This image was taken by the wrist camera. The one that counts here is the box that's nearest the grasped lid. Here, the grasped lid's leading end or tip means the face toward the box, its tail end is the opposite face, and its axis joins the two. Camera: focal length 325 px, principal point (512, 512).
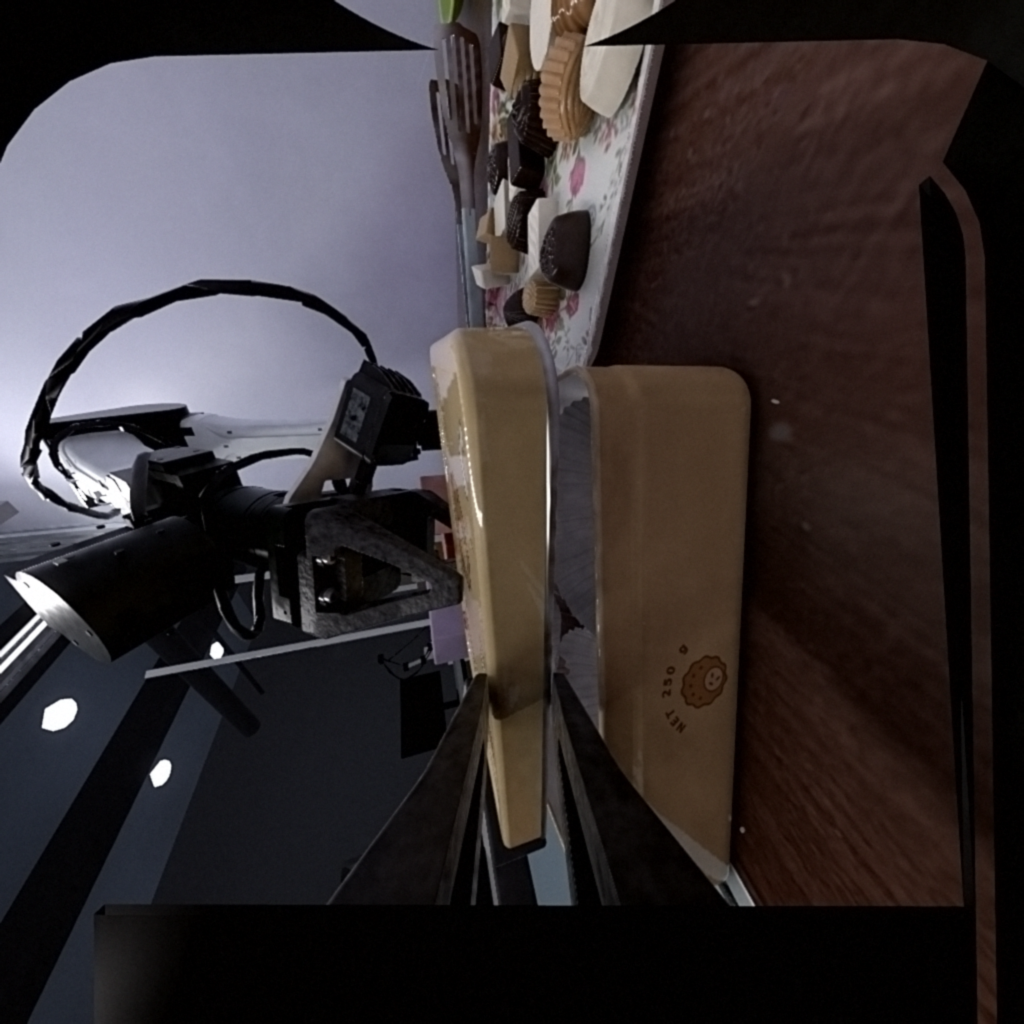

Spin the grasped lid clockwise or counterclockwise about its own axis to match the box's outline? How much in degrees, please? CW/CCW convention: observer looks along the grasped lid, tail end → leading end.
counterclockwise, 17.0°
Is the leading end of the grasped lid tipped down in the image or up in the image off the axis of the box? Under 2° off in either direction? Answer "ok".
ok
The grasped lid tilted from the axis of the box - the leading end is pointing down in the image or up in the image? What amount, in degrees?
up, 1.2°
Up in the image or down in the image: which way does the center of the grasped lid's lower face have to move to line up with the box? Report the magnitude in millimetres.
down, 18 mm
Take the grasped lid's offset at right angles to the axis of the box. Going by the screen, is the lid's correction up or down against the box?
The correction is down on the screen.
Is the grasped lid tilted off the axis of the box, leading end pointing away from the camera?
no
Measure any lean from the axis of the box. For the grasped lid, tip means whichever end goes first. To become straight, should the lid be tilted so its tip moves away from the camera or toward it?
It should be tilted so its tip moves away from the camera.
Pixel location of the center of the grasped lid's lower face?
(502, 580)
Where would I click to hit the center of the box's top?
(532, 618)
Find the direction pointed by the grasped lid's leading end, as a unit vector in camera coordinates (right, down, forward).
[0.97, -0.14, 0.22]
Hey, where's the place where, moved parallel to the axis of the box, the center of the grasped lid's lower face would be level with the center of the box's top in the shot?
(526, 576)
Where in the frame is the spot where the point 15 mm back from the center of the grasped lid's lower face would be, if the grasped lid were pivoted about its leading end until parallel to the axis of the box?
(469, 586)
